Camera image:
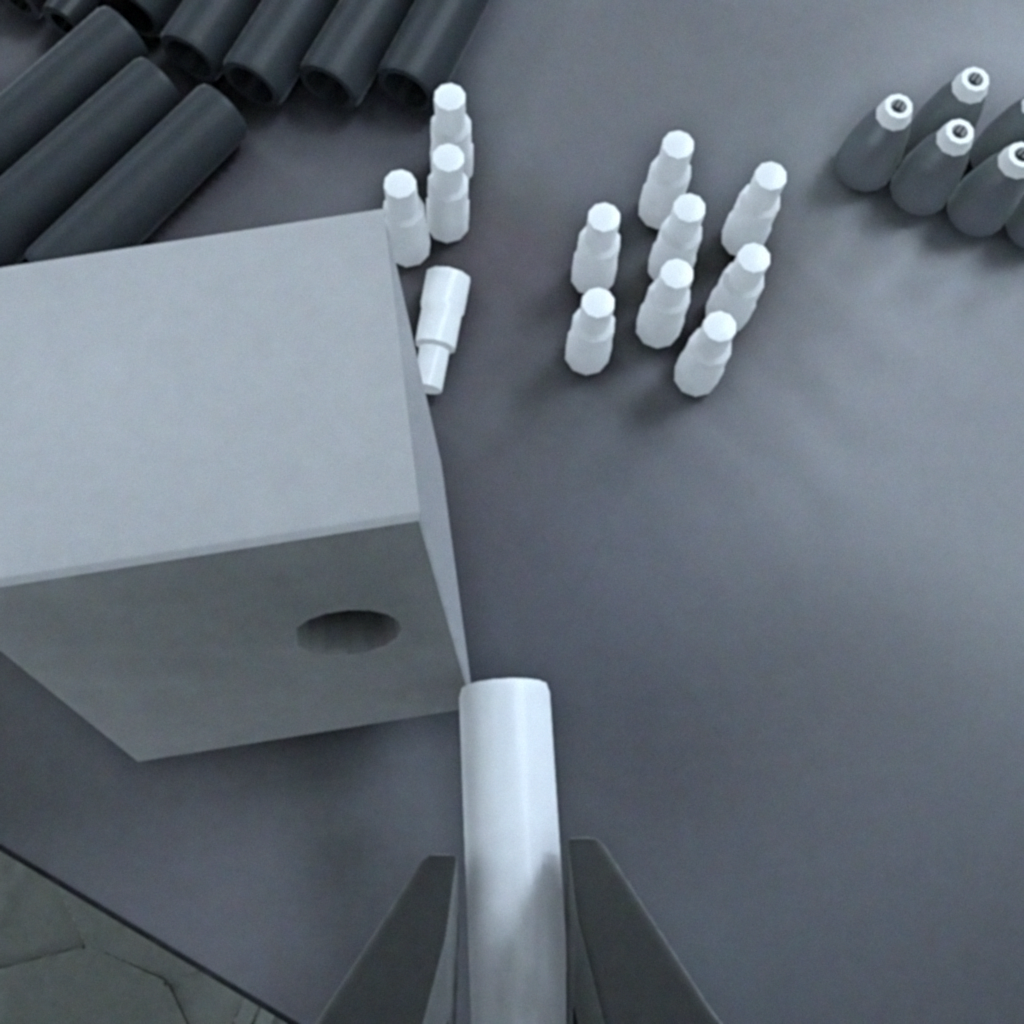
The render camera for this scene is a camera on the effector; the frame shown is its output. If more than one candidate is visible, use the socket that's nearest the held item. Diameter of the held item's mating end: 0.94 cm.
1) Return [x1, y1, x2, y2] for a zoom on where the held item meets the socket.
[250, 484, 790, 1024]
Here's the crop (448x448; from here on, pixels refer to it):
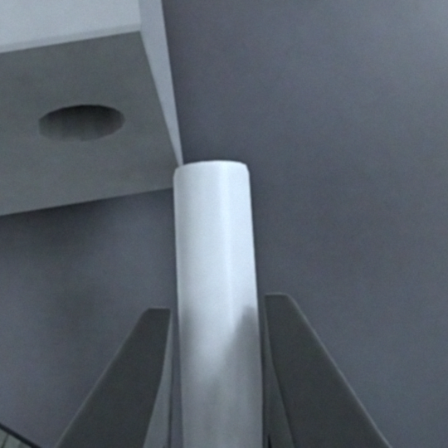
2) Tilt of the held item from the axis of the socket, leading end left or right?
Right
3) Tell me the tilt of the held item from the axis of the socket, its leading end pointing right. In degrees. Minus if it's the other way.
5
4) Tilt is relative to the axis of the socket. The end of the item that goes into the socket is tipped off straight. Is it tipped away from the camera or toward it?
toward
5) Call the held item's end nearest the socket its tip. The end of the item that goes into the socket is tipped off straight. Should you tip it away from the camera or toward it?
away
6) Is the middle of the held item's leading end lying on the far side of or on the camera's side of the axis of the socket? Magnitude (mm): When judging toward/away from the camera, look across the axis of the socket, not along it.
Far side, 13 mm
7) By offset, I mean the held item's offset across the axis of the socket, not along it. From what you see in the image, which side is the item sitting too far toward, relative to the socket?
The right
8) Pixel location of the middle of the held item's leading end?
(211, 168)
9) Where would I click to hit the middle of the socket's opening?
(80, 123)
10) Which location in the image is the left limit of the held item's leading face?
(173, 170)
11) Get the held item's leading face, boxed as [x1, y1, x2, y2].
[173, 160, 248, 175]
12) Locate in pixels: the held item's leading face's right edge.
(248, 166)
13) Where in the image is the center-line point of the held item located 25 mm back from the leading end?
(221, 379)
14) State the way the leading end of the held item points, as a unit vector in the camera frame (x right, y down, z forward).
[-0.05, -0.94, 0.35]
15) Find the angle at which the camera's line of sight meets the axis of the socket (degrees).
66 degrees
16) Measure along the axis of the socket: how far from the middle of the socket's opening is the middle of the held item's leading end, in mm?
3 mm
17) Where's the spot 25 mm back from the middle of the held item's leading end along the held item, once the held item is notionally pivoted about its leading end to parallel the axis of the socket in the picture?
(242, 375)
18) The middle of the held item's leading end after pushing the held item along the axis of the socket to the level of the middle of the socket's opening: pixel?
(208, 149)
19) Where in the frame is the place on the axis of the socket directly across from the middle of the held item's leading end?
(82, 145)
